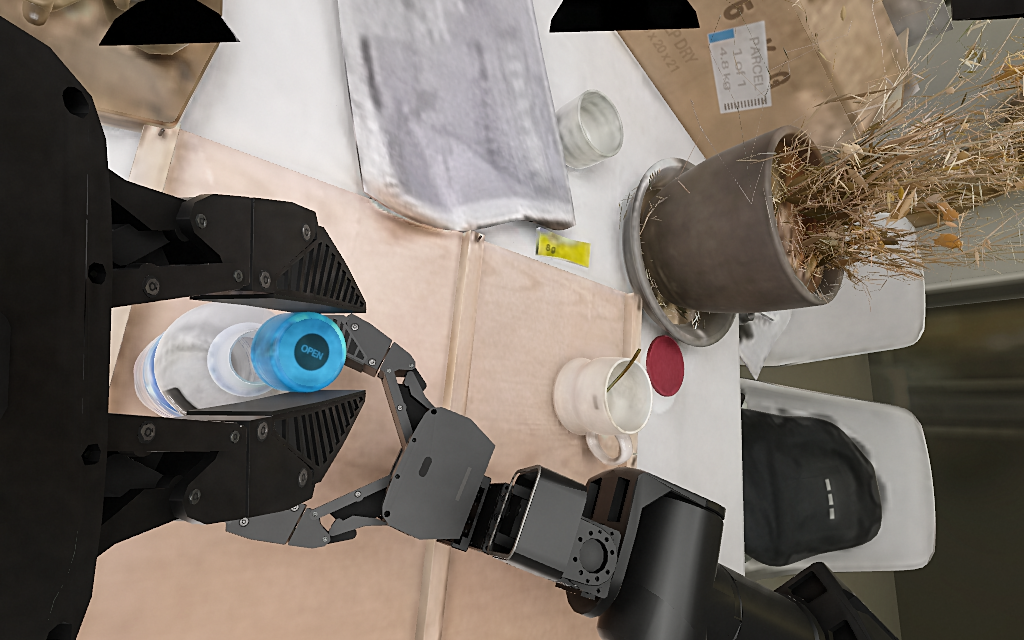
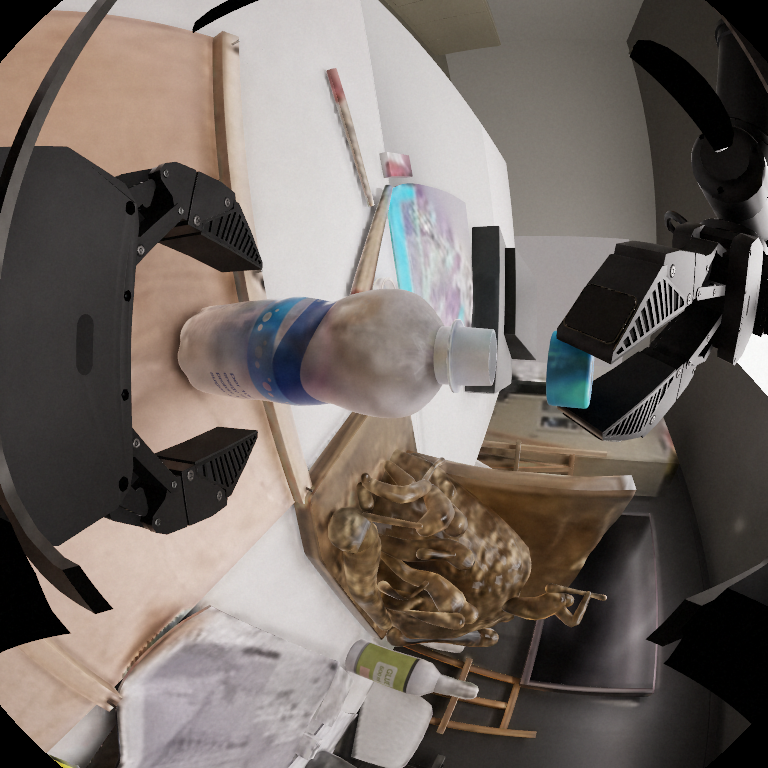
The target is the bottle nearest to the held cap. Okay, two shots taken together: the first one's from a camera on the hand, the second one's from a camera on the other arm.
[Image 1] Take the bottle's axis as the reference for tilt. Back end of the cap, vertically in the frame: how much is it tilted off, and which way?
4°, down

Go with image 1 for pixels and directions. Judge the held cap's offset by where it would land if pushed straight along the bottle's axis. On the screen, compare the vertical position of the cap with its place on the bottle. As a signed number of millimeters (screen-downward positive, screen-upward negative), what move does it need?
+0.7 mm

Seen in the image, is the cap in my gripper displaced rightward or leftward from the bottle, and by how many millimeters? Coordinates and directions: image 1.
Rightward, 5.0 mm

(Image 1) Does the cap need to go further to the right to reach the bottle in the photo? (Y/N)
N

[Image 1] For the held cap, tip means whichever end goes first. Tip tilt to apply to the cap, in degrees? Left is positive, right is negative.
-10°

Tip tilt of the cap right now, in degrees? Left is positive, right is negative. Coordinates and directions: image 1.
+10°

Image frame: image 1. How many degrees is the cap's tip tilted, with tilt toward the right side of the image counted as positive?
-10°
